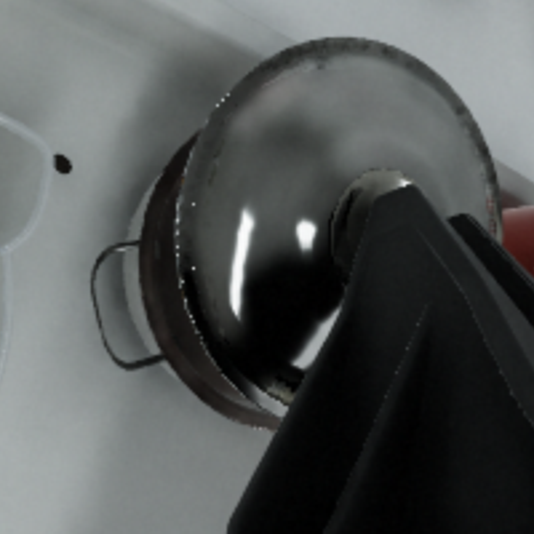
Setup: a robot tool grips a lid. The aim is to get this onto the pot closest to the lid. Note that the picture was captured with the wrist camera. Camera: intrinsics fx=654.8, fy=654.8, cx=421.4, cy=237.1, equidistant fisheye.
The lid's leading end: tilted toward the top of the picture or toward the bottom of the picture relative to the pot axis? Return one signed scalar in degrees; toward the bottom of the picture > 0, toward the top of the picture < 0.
-7
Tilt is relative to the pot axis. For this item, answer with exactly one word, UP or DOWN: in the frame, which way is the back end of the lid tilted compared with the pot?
DOWN
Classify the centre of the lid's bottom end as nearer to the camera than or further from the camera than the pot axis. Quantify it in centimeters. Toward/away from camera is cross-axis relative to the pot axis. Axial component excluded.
Nearer, 0.83 cm
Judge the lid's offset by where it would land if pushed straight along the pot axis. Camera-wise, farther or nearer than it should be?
Nearer
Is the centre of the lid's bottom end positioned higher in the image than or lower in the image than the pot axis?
Higher
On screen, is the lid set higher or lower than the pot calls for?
higher
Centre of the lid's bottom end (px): [365, 235]
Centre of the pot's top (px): [299, 265]
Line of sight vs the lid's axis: 36°
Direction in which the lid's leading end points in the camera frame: [-0.65, -0.03, 0.76]
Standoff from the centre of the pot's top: 4.55 cm
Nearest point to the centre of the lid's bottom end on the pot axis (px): [396, 254]
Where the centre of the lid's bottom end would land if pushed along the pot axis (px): [272, 249]
